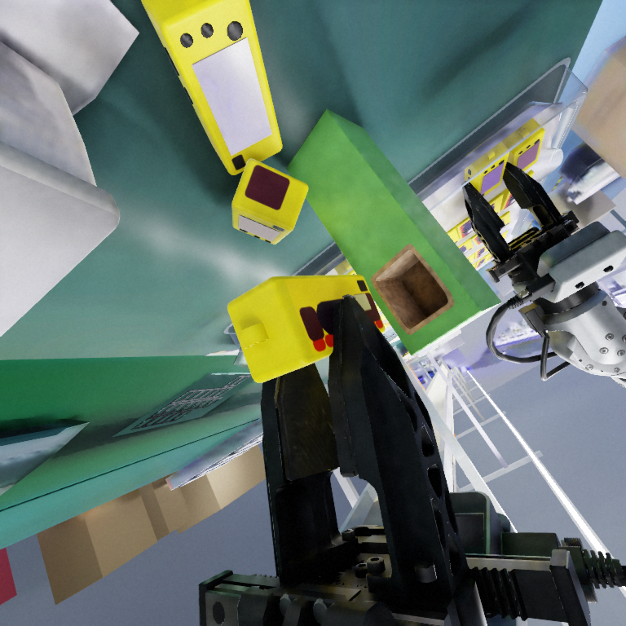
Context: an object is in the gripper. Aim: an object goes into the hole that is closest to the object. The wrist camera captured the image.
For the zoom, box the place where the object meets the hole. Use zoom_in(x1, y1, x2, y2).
zoom_in(120, 160, 490, 530)
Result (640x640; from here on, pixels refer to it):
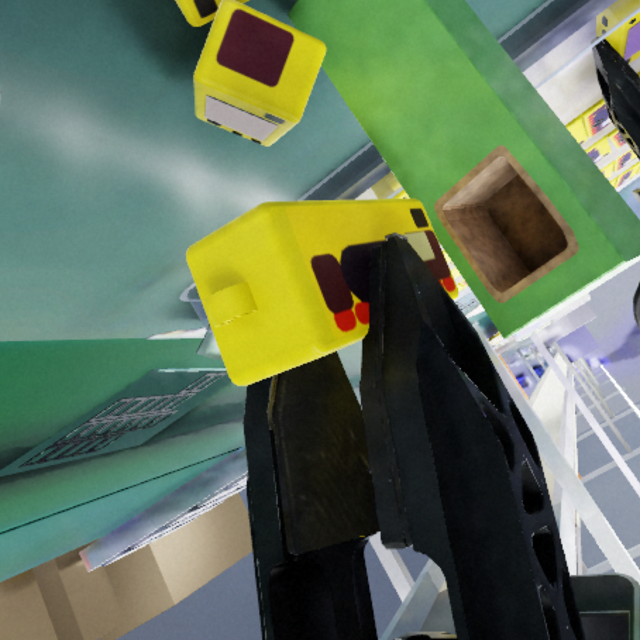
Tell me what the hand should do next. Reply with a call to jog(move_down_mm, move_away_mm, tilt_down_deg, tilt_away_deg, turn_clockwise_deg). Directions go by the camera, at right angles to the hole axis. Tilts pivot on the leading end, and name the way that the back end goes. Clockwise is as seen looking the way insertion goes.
jog(-4.4, -16.0, 0, 8, -13)
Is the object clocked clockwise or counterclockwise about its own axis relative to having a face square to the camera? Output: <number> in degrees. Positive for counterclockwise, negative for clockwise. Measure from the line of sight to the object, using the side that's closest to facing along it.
10
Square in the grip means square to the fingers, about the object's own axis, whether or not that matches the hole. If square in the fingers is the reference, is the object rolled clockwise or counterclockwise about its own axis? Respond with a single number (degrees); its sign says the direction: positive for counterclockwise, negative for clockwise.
3
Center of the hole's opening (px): (501, 225)
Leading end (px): (407, 261)
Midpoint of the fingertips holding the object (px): (341, 259)
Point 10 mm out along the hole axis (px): (483, 228)
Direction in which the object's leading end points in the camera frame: [0.53, -0.10, 0.84]
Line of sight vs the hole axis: 25°
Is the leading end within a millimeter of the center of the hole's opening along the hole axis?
No
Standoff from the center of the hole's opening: 21.3 mm
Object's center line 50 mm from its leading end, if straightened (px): (256, 294)
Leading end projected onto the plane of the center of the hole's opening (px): (450, 252)
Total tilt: 8°
